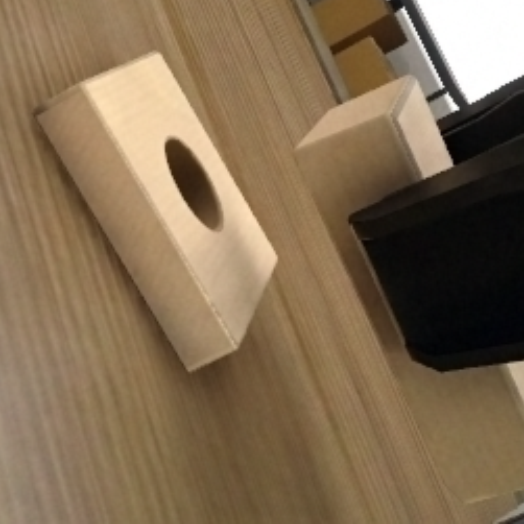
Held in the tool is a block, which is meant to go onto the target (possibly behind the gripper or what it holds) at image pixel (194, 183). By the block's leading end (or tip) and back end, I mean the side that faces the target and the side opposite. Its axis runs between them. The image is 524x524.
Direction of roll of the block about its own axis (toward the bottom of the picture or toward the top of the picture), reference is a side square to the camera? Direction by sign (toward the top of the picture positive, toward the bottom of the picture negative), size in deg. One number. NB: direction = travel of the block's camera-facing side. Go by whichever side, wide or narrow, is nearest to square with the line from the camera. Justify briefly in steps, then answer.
Across its leading end, its midline runs from x=305, y=131 to x=460, y=461
Square to the camera, that would run from x=320, y=127 to x=454, y=485
So it's rolled about 19° toward the bottom of the picture
Answer: -19
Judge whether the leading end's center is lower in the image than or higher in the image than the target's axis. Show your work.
Leading end at x=385, y=301, target at x=194, y=183
Gap along the axis ≈ 19.0 mm
Pushed straight on, it lands at x=282, y=347
Its miss has a component of 185.8 px toward the bottom of the picture
Scale that way ≈ 5.98 px/mm
Offset = 185.8 / 5.98 = 31.1 mm
Answer: lower
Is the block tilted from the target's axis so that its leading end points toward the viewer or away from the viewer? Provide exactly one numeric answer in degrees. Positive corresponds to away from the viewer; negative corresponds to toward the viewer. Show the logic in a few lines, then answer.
If it were straight, the block would be seen about 79° from end-on
It's seen about 76° from end-on
Its back end leans 79 - 76 = 3° toward the viewer, so its leading end points away from the viewer
Answer: 3
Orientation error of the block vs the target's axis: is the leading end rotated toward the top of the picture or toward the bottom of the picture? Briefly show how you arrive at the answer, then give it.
Leading end at x=385, y=301
10 mm back along its center line: x=445, y=280
If it were straight, that would be at x=443, y=275
The difference has a component of 5.4 px toward the bottom of the picture
At about 6.45 px/mm, that's 5.4 / 6.45 = 0.8 mm
Its back end leans asin(0.8 / 10) = 5° that way, so its leading end points toward the top of the picture
Answer: up
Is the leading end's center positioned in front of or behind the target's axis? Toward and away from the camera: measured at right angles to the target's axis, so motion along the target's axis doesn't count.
behind
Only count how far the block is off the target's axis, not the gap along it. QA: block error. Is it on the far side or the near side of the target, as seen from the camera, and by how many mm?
Far side, 3.0 mm
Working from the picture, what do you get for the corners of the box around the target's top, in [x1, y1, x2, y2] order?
[79, 46, 280, 353]
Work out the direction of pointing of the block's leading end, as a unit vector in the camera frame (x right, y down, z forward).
[-0.84, 0.35, 0.42]
